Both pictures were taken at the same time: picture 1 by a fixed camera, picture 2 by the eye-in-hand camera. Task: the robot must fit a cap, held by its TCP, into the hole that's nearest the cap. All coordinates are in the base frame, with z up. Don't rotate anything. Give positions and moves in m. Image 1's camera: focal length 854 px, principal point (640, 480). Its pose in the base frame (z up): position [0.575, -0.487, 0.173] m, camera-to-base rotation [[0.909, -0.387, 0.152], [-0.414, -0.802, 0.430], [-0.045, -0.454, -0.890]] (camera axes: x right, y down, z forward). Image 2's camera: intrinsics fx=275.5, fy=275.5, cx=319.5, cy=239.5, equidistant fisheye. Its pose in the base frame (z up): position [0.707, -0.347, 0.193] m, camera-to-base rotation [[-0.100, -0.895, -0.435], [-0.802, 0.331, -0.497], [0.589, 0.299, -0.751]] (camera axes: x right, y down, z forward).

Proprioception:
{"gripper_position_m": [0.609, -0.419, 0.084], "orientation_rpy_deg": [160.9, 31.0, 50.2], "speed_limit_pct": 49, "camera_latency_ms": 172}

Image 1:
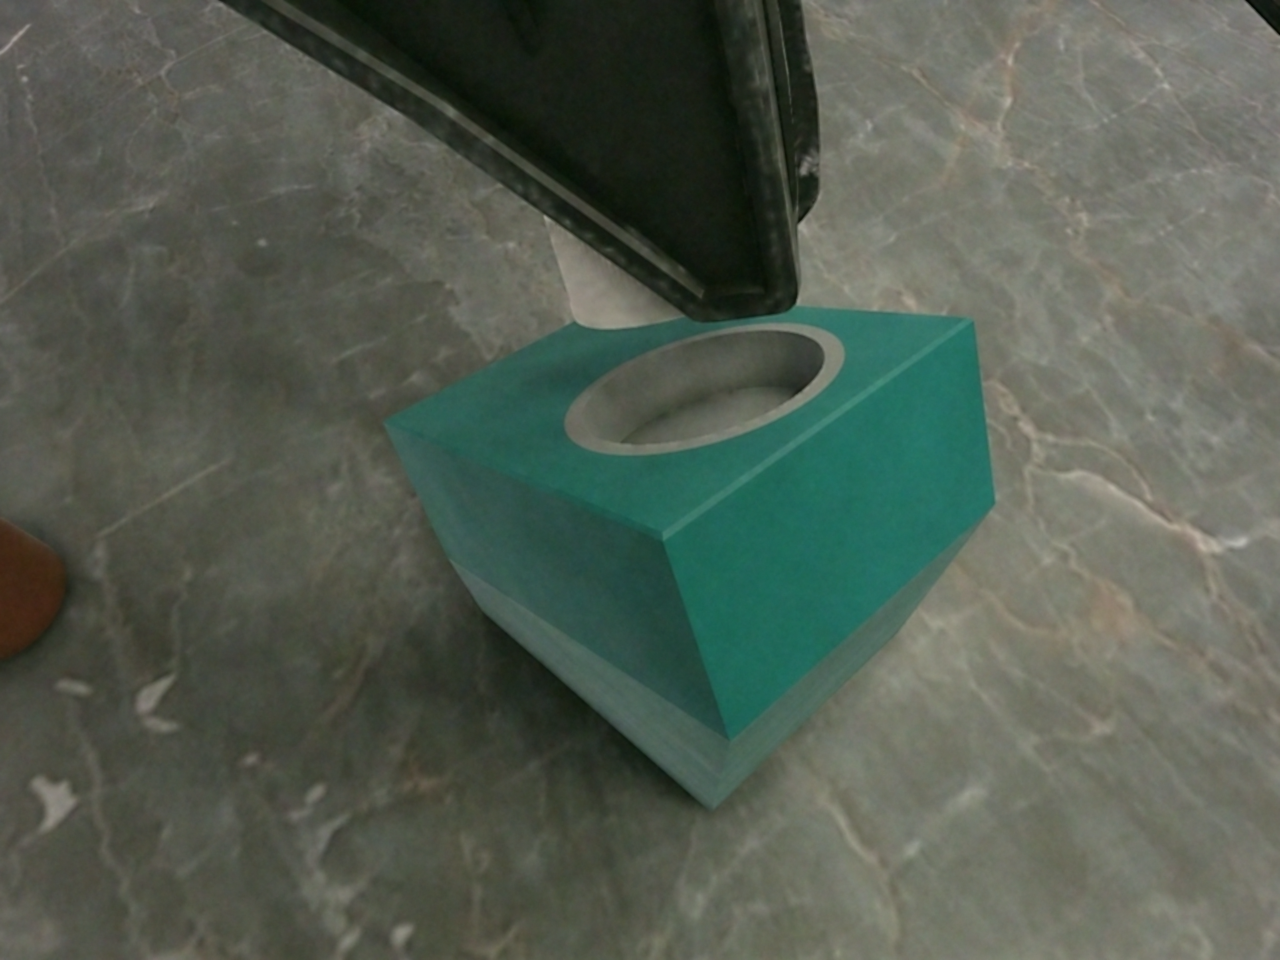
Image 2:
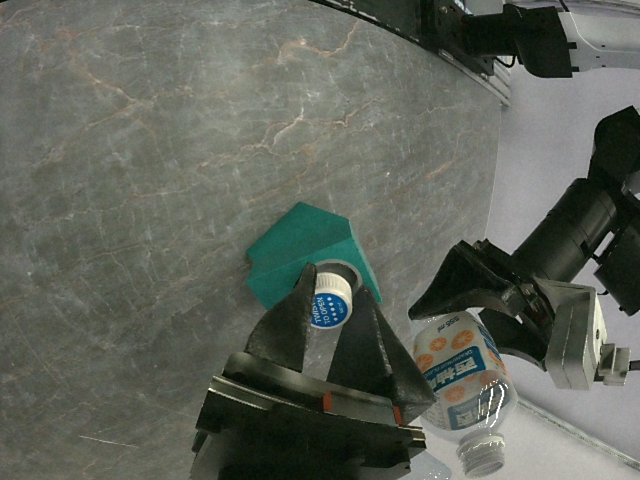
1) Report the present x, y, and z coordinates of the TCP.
[0.609, -0.419, 0.084]

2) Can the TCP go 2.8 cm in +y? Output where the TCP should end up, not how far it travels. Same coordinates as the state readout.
[0.609, -0.391, 0.084]
